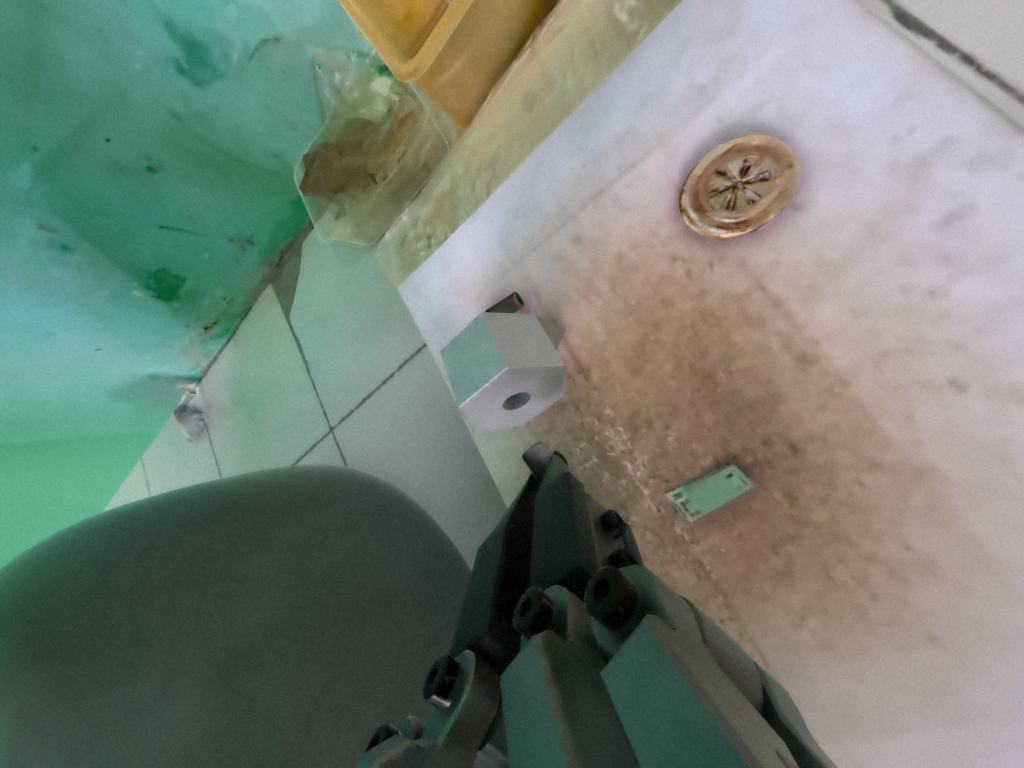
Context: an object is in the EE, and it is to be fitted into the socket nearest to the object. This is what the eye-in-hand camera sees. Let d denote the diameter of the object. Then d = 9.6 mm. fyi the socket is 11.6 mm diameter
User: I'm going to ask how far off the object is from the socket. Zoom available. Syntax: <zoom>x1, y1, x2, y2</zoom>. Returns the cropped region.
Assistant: <zoom>470, 390, 580, 500</zoom>
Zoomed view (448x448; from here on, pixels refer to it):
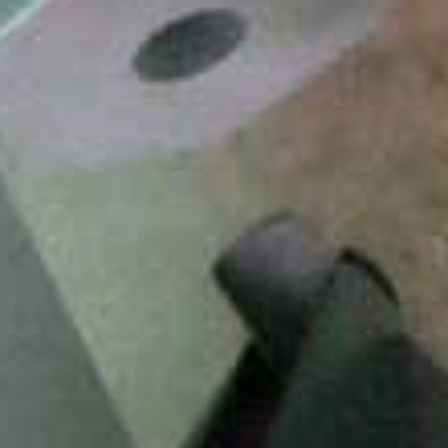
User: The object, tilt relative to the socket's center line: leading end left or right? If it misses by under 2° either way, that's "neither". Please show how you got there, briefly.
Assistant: Leading end at [256, 242]
10 mm back along its center line: [328, 342]
If it were straight, that would be at [305, 352]
The difference has a component of 24.7 px right
At about 12.54 px/mm, that's 24.7 / 12.54 = 2.0 mm
Its back end leans asin(2.0 / 10) = 12° that way, so its leading end points left
So: left
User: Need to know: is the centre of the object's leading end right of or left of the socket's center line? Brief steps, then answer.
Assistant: Leading end at [256, 242], socket at [190, 46]
Gap along the axis ≈ 20.7 mm
Pushed straight in, it lands at [168, 43]
Its miss has a component of 18.8 px left
Scale that way ≈ 10.81 px/mm
Offset = 18.8 / 10.81 = 1.7 mm
So: left
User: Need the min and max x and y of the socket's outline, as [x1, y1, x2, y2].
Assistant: [132, 9, 247, 82]
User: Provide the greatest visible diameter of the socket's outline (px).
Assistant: 124 px
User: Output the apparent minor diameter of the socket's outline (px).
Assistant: 58 px
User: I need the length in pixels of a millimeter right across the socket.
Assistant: 10.7
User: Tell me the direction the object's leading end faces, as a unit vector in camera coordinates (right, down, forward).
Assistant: [-0.54, -0.71, 0.45]
